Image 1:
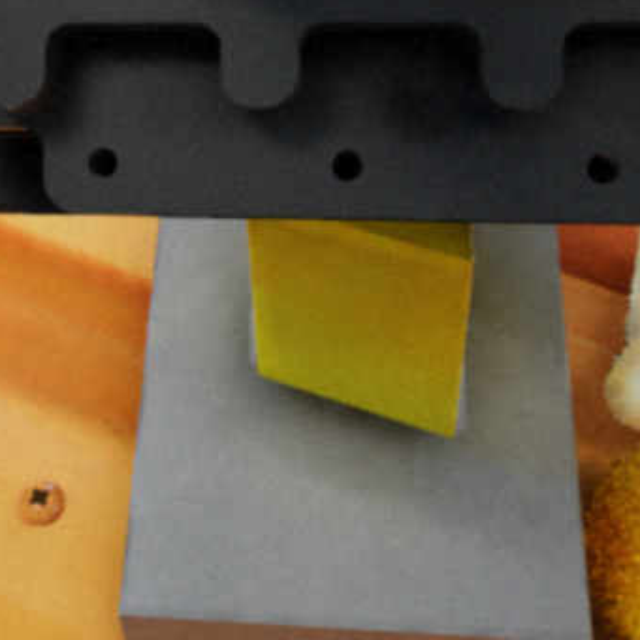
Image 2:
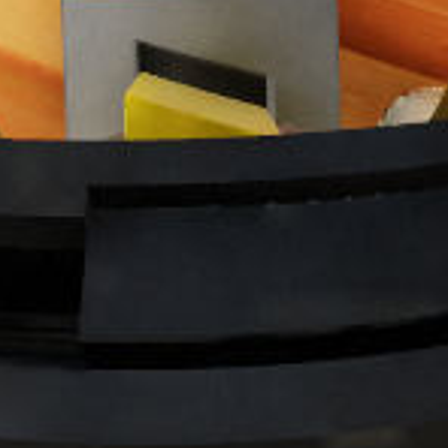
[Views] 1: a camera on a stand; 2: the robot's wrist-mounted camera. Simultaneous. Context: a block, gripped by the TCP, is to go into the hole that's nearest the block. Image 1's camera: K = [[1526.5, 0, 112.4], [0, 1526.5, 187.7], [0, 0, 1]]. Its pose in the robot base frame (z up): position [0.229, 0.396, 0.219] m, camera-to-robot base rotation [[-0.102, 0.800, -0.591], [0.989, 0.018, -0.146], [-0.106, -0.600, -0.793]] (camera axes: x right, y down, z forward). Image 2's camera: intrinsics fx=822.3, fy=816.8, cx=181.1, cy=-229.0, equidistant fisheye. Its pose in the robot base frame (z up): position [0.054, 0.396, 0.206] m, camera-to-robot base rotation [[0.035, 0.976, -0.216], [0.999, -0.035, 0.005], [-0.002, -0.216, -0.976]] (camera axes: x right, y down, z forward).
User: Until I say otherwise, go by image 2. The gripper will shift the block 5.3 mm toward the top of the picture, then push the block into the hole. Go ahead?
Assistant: Not yet. Tilt the block's back end 3° toward the bottom of the picture, pivoting on its leading end. Then make that move, and slide it straight in.
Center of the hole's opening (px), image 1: (356, 273)
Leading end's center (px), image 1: (354, 294)
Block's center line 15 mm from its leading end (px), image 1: (355, 230)
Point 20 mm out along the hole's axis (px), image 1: (358, 194)
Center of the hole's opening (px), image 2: (206, 150)
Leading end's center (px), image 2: (206, 175)
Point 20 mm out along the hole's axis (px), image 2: (209, 174)
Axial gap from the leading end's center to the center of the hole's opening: 2.5 mm
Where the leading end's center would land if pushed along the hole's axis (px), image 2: (206, 172)
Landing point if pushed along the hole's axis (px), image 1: (354, 303)
